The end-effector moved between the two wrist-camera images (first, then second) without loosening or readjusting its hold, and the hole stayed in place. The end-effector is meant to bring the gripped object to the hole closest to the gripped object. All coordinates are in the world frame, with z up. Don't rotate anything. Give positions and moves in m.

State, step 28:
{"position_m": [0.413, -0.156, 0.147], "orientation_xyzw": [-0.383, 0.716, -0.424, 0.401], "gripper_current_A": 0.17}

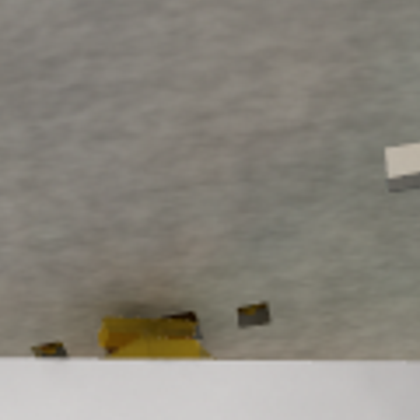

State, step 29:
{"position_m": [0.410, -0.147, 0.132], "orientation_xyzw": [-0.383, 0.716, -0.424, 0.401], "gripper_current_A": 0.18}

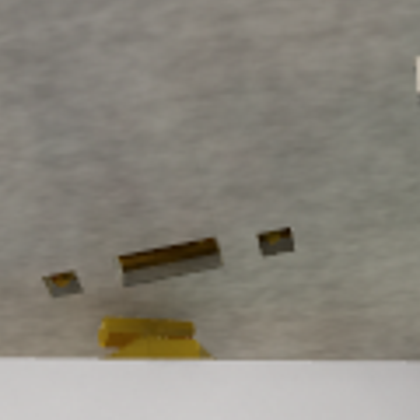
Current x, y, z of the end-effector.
[0.410, -0.147, 0.132]

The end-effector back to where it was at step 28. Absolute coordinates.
[0.413, -0.156, 0.147]
